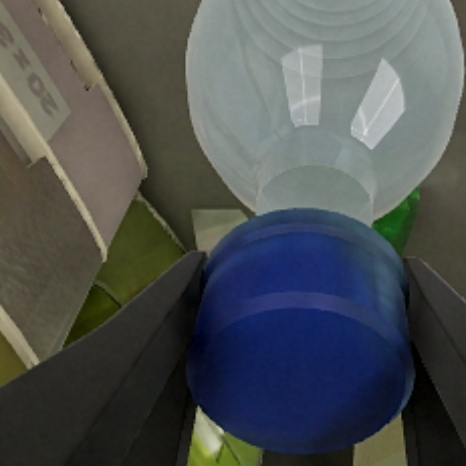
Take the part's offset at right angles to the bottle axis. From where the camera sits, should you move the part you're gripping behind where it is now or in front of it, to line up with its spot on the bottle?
Behind

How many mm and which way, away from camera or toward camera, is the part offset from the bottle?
7.6 mm toward the camera.

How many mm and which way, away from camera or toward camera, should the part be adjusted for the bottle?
7.6 mm away from the camera.

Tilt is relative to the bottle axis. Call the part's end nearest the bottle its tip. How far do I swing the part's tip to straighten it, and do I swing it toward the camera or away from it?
2°, toward the camera

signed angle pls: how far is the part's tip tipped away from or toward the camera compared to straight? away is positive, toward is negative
+2°

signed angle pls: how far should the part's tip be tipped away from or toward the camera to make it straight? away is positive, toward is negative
-2°

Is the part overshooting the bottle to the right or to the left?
left
